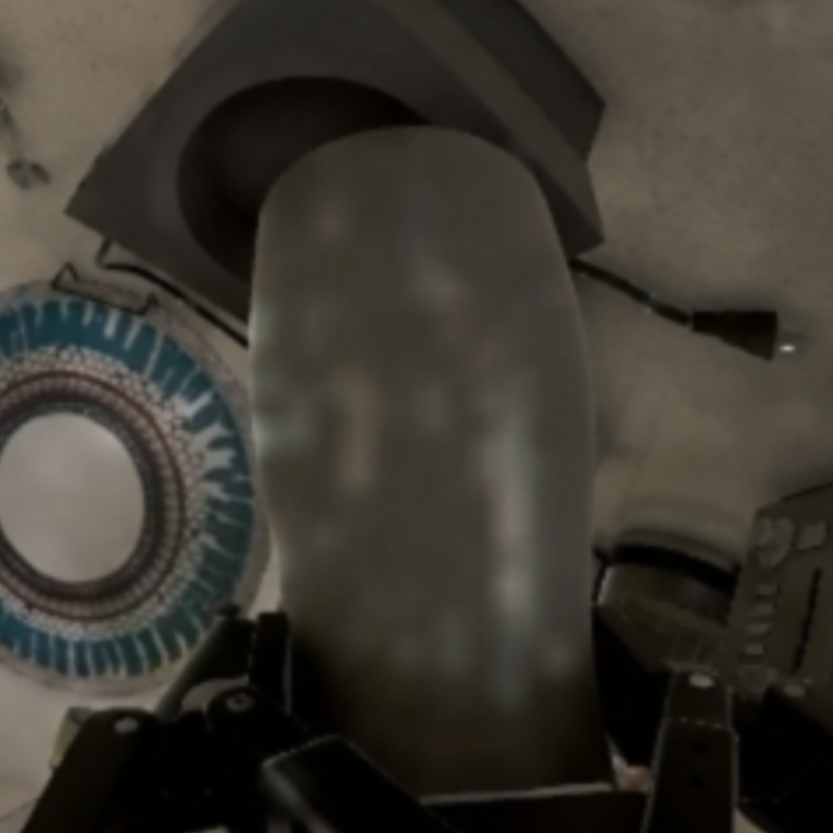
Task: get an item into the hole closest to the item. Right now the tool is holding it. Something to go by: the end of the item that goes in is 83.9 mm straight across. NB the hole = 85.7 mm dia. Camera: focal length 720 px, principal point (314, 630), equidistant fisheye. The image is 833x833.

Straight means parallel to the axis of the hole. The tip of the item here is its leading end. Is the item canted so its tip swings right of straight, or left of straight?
Left
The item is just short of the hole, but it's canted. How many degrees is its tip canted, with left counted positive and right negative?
+10°
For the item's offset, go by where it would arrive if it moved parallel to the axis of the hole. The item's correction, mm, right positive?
-24.8 mm
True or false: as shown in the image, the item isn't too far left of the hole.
True
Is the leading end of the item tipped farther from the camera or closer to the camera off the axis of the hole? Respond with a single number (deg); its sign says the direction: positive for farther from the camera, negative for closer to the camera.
-13
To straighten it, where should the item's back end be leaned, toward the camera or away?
It should be leaned toward the camera.
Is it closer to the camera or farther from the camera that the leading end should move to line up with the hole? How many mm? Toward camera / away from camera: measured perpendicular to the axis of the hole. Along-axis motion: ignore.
Farther, 5.3 mm
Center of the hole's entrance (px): (318, 201)
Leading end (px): (402, 220)
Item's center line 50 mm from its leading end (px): (419, 371)
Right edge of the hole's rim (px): (461, 225)
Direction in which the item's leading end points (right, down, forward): [-0.03, -0.99, 0.13]
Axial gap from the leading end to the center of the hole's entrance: 10.8 mm
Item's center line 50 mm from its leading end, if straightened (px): (392, 340)
